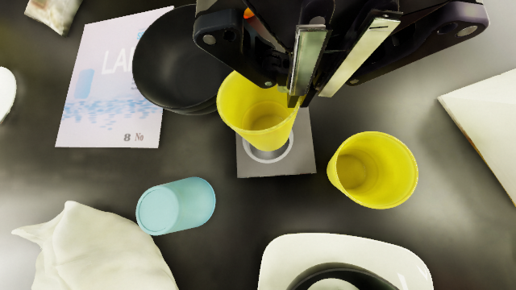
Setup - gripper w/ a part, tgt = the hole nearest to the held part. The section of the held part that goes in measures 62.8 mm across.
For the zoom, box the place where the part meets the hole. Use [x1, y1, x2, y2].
[220, 70, 340, 190]
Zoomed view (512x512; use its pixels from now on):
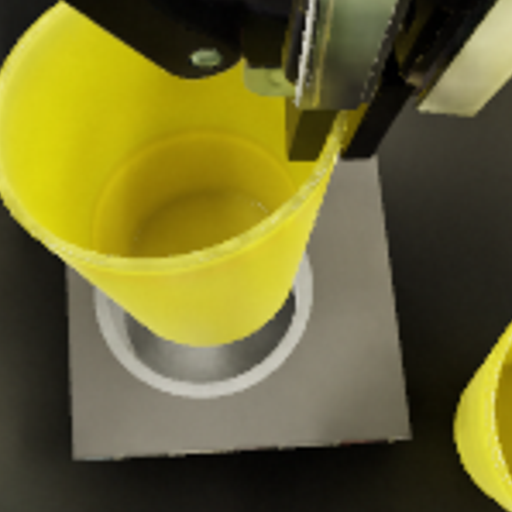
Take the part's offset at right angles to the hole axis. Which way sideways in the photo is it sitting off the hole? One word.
right
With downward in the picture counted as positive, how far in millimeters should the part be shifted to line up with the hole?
+4.0 mm
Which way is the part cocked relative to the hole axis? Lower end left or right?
Right
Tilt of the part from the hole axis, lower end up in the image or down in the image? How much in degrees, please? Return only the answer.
Down, 10°
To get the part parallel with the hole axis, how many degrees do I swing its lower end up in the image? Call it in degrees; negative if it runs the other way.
+10
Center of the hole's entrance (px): (201,288)
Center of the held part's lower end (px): (207,265)
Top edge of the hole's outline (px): (200,197)
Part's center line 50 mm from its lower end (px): (182,181)
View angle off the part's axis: 26°
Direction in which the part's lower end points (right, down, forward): [0.18, 0.35, 0.92]
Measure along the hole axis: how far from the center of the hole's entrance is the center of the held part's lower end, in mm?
Hard to tell from nearly end-on: roughly 2 to 28 mm. A side view would help.
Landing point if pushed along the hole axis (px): (210,276)
